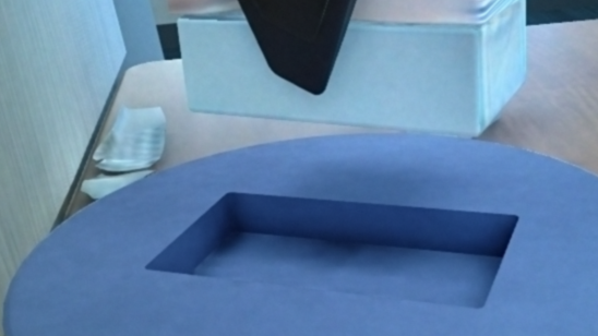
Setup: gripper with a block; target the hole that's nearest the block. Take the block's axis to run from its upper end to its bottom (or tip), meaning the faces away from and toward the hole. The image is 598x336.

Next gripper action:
Twist the block 5 degrees counterclockwise, as seen from its upper end. Shift the block 7.1 mm left and 19.8 mm towards the camera. Then push it straight in.
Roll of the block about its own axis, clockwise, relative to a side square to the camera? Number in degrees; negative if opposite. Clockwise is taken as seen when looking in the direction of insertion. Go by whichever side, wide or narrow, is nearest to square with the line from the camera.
25
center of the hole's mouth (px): [336, 241]
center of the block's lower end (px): [357, 98]
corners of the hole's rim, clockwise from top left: [142, 268], [228, 191], [520, 215], [482, 309]
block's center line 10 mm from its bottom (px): [354, 55]
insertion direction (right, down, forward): [0.08, 0.95, 0.31]
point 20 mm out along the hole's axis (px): [328, 153]
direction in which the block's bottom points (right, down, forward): [0.07, 0.95, 0.32]
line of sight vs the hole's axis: 64 degrees
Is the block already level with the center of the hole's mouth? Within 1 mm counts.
no
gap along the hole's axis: 25.0 mm
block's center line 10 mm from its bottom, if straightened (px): [354, 55]
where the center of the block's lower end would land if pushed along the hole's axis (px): [365, 200]
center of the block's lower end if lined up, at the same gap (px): [326, 130]
